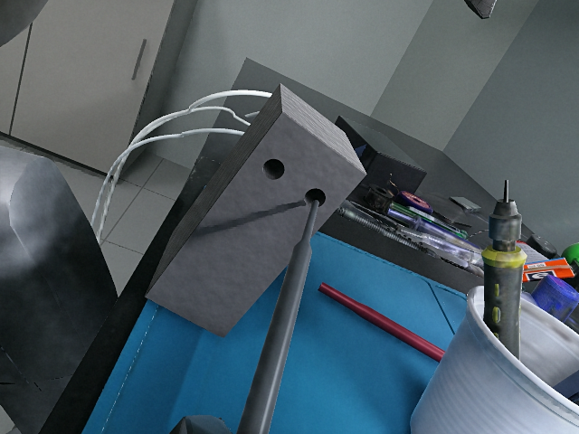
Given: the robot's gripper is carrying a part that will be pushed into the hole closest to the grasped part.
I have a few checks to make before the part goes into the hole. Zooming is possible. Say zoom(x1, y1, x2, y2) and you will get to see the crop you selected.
zoom(270, 150, 370, 250)
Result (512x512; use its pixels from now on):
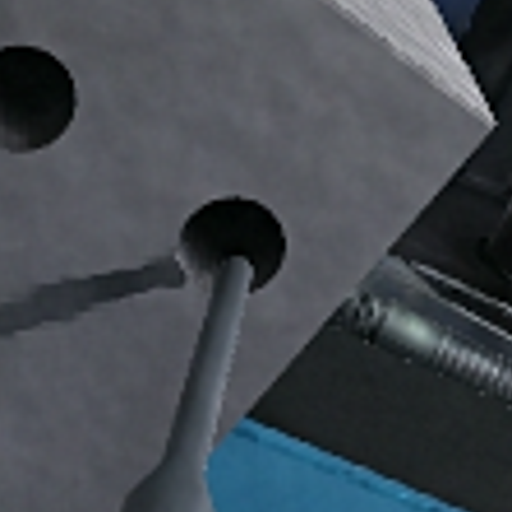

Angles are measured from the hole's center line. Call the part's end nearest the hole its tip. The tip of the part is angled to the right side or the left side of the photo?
It is angled to the right side.

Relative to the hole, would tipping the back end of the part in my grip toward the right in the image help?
Yes

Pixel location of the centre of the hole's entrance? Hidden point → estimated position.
(231, 247)

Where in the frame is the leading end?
(235, 270)

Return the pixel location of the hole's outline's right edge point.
(285, 236)

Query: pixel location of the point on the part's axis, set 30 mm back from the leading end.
(175, 493)

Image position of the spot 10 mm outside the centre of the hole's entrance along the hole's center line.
(243, 306)

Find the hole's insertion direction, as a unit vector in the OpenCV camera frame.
[-0.03, -0.44, 0.90]

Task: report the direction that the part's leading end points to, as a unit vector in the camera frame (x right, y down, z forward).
[0.17, -0.47, 0.86]

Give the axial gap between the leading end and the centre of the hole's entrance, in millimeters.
4 mm

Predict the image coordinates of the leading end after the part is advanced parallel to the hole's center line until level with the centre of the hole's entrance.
(231, 248)

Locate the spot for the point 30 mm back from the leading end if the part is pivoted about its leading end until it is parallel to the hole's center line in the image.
(278, 478)
